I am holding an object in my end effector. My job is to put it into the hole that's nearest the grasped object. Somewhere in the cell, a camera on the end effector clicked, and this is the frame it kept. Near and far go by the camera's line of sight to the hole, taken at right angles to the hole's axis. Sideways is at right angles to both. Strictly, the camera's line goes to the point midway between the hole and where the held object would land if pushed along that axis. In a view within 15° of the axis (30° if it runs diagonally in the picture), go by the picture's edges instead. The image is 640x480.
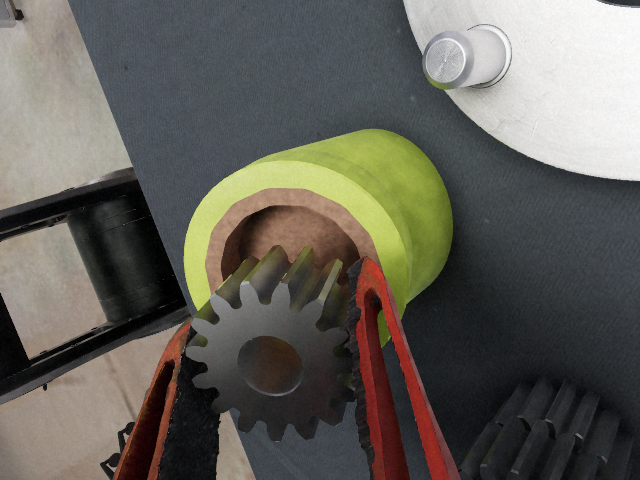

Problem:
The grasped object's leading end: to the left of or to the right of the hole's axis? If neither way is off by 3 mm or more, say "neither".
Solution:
right
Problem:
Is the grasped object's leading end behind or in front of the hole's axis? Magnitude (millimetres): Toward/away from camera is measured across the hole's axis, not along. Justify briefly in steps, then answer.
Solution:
Leading end at (296, 316), hole at (291, 276)
Gap along the axis ≈ 10.7 mm
Pushed straight in, it lands at (306, 300)
Its miss has a component of 11.9 px away from the viewer
Scale that way ≈ 3.05 px/mm
Offset = 11.9 / 3.05 = 3.9 mm
=> behind, 3.9 mm
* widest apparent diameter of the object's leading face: 153 px
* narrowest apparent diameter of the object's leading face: 134 px
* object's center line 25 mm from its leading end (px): (270, 365)
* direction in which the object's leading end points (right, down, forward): [0.20, -0.32, 0.93]
